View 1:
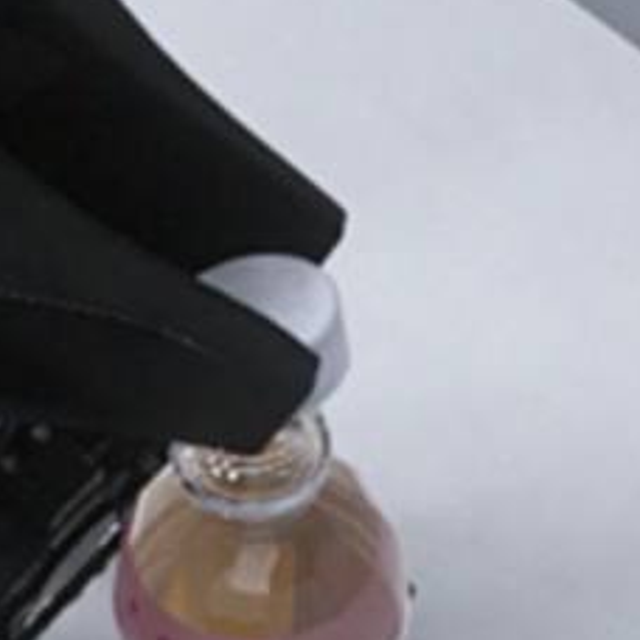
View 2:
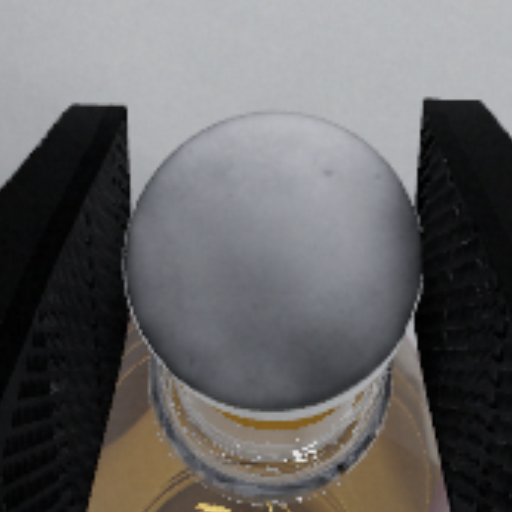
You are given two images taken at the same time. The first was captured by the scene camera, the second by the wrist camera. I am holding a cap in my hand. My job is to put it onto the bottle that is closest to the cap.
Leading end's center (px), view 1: (263, 365)
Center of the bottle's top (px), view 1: (249, 400)
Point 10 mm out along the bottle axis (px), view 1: (247, 363)
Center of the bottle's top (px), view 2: (277, 327)
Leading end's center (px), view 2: (277, 274)
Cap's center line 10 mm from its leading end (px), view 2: (274, 255)
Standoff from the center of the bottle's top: 9 mm
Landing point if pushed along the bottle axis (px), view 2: (273, 305)
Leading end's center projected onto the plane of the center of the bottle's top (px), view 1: (264, 400)

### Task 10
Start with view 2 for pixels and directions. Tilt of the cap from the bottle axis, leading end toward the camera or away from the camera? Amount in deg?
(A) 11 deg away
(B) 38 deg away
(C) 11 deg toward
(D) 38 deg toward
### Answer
A

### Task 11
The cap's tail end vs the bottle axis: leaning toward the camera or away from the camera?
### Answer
Toward

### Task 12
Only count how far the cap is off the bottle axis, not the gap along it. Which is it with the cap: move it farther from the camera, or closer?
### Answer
Move it closer to the camera, 3 mm.

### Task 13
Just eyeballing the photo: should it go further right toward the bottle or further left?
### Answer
It should go further right.

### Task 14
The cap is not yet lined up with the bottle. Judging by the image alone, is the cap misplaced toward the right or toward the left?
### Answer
Toward the left

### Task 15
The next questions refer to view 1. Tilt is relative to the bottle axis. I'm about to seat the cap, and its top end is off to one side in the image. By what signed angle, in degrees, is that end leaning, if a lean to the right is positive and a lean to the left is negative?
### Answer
-10°

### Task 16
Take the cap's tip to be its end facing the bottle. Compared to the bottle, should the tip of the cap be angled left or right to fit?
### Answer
Left.

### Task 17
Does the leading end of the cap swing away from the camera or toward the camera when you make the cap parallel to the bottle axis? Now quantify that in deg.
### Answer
Away, 7 deg

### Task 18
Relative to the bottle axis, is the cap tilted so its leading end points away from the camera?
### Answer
No

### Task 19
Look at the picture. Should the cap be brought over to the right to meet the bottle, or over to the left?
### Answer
left
